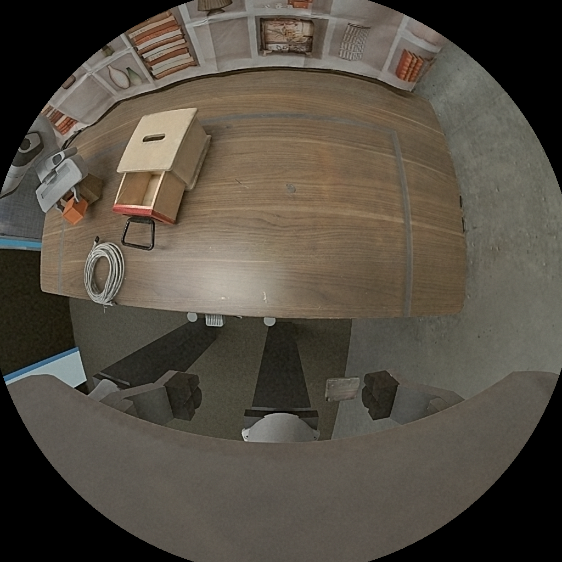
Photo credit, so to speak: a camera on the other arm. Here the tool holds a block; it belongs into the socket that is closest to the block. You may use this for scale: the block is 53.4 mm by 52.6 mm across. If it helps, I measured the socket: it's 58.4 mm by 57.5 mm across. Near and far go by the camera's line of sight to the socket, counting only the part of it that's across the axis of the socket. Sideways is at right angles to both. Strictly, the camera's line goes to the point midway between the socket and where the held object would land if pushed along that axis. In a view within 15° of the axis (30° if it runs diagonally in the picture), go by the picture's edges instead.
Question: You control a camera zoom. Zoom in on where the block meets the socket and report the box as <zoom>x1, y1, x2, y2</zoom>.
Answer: <zoom>30, 160, 130, 260</zoom>
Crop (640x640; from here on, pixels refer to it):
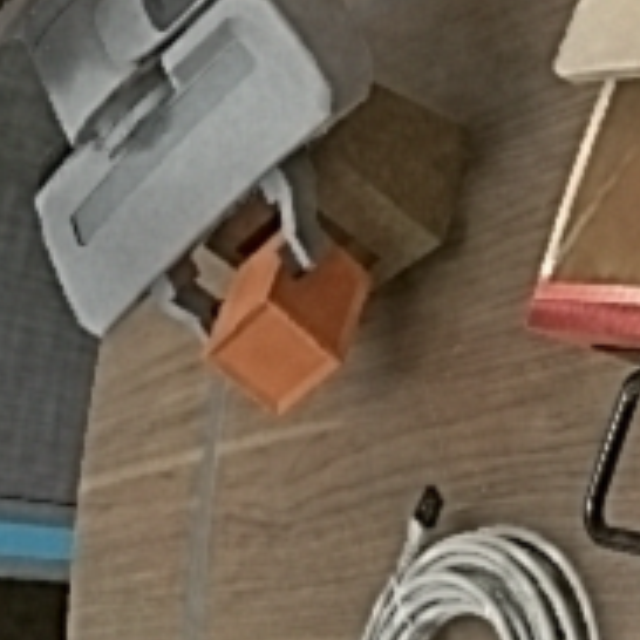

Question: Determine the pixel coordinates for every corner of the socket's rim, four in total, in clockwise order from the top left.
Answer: [233, 249], [299, 194], [381, 258], [314, 307]

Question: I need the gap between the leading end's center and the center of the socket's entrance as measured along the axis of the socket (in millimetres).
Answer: 11

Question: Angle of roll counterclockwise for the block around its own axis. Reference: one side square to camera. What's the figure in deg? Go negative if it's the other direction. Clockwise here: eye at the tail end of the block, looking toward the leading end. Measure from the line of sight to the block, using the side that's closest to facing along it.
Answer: -24

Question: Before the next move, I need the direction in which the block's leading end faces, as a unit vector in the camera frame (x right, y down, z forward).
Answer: [-0.31, -0.89, 0.34]

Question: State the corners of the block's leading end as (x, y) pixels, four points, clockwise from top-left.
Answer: [236, 269], [302, 209], [373, 277], [307, 331]

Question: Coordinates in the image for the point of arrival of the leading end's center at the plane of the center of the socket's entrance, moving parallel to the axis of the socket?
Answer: [310, 254]

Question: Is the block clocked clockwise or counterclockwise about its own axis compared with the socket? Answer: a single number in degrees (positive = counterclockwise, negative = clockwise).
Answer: -1

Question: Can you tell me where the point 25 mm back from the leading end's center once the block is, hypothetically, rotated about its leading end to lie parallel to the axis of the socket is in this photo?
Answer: [289, 318]

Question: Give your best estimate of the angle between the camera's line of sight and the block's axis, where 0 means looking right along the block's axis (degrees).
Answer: 46

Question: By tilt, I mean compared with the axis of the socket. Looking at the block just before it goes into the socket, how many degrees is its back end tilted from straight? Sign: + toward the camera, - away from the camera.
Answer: +9°

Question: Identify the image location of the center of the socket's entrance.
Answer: [306, 253]

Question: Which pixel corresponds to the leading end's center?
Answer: [304, 272]
